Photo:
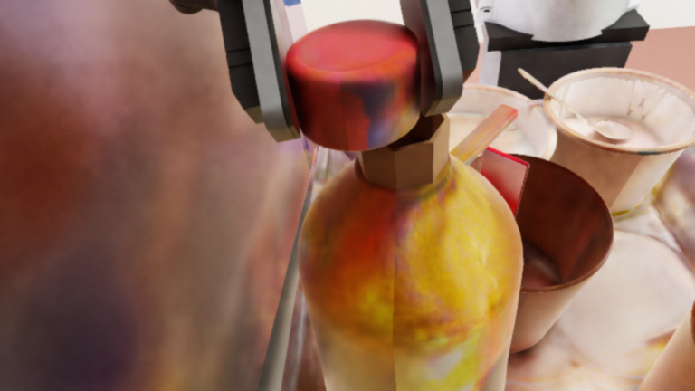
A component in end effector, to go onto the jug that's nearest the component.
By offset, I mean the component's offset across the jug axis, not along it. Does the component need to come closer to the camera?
No.
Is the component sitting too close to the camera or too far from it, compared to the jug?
Too close
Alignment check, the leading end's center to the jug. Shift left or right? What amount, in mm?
12.0 mm right
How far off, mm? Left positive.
12.0 mm
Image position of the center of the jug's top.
(399, 119)
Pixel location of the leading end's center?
(359, 115)
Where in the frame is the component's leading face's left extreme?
(299, 121)
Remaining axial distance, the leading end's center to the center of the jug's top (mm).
6.2 mm
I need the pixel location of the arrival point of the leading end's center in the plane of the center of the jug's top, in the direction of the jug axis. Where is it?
(361, 131)
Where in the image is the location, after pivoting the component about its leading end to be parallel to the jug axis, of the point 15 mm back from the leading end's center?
(352, 69)
